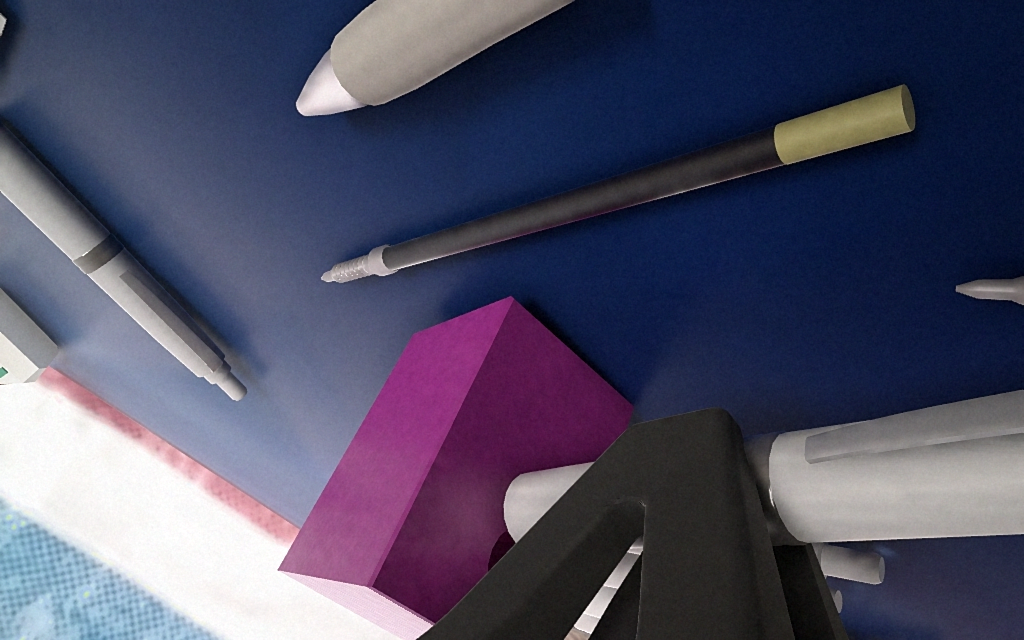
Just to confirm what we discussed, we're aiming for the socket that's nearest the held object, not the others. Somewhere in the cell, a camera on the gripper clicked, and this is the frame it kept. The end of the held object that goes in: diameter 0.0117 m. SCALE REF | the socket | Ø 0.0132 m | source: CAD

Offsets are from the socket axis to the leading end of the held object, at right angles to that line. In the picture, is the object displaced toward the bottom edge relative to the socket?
No
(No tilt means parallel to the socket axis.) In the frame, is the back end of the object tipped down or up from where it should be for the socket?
up
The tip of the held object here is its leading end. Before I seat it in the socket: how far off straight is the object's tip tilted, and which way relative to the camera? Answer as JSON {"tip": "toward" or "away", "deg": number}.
{"tip": "toward", "deg": 3}
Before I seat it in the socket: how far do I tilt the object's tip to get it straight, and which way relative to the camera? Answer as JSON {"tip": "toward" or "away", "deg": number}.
{"tip": "away", "deg": 3}
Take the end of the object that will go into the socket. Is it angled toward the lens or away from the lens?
Toward the lens
